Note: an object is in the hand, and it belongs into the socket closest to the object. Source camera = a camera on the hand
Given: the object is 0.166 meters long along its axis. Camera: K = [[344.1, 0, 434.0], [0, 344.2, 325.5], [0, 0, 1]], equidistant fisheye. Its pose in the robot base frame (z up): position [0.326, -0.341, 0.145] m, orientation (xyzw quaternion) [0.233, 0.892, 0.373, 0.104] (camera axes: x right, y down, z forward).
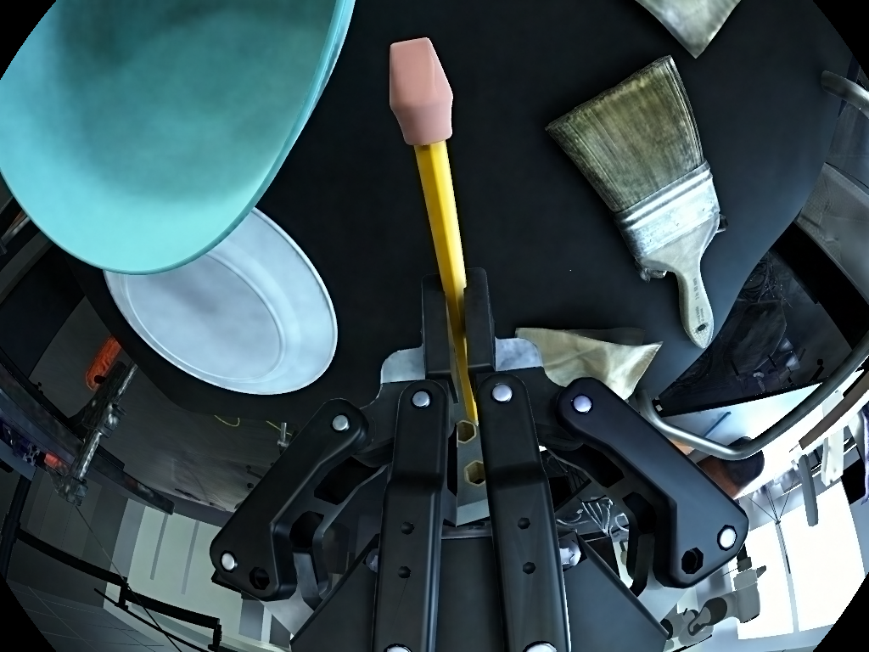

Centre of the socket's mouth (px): [463, 431]
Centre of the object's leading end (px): [476, 425]
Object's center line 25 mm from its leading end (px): [473, 403]
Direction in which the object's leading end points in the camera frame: [0.16, 0.66, 0.73]
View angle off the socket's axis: 27°
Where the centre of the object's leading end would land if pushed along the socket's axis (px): [477, 433]
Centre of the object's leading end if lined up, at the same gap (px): [461, 424]

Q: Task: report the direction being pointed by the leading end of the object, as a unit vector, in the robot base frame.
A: [0.35, 0.94, -0.04]

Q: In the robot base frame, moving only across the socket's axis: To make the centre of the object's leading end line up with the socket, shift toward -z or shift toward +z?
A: -z

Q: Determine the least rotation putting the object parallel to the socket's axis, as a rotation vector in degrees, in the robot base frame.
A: [2, -1, 1]

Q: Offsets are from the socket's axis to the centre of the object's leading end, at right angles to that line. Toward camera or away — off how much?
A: 2.9 mm toward the camera.

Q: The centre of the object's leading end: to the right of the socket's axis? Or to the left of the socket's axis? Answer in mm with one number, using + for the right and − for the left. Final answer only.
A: 7.3

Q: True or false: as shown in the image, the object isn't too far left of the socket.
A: True

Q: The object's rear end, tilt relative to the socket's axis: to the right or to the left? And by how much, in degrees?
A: Right, 1°

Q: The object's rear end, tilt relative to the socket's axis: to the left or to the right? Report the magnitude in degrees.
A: Right, 1°
